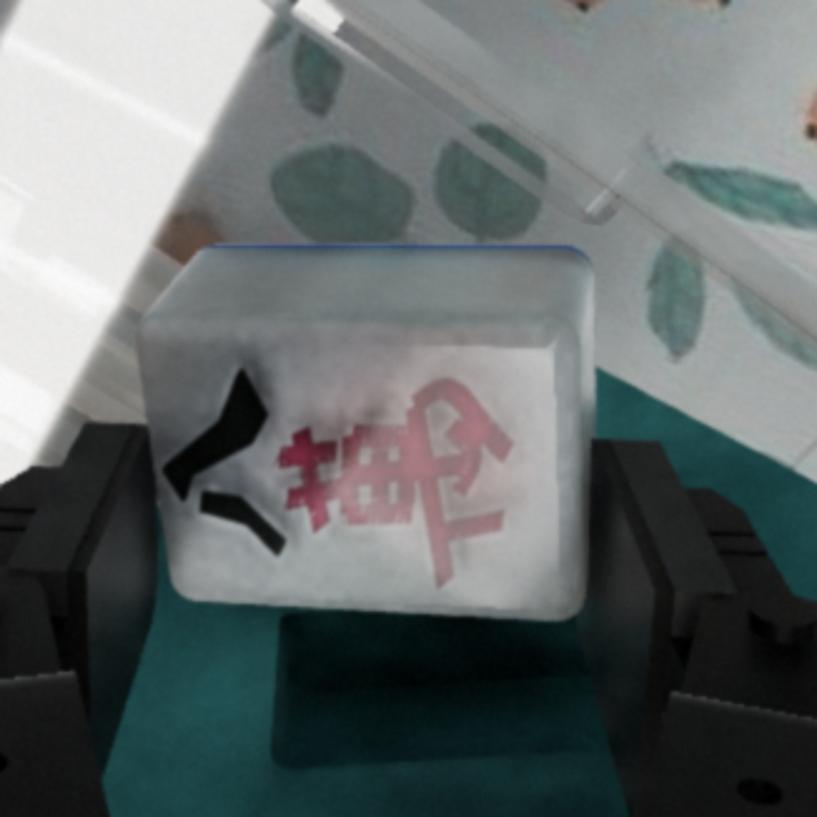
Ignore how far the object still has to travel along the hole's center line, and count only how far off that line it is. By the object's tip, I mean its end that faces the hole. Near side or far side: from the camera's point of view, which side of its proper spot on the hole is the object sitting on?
Far side
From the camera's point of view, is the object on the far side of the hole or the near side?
The far side
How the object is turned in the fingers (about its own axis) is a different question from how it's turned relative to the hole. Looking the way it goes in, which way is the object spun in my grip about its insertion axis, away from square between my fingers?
Clockwise
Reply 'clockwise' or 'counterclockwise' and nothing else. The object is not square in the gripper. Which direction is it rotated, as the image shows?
clockwise
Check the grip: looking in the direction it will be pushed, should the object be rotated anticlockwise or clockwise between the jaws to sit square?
It should be rotated anticlockwise between the jaws.
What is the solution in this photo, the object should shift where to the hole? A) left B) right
B
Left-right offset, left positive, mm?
11 mm
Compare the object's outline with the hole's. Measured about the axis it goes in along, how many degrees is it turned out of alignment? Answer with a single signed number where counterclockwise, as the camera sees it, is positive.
-12 degrees
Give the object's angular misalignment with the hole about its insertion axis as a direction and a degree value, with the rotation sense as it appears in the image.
clockwise 12 deg
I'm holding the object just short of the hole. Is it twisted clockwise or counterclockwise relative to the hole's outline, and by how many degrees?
Clockwise, 12 degrees.
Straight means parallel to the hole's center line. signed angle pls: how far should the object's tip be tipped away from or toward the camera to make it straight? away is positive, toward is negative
+2°
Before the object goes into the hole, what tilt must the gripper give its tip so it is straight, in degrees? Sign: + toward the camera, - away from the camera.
-2°
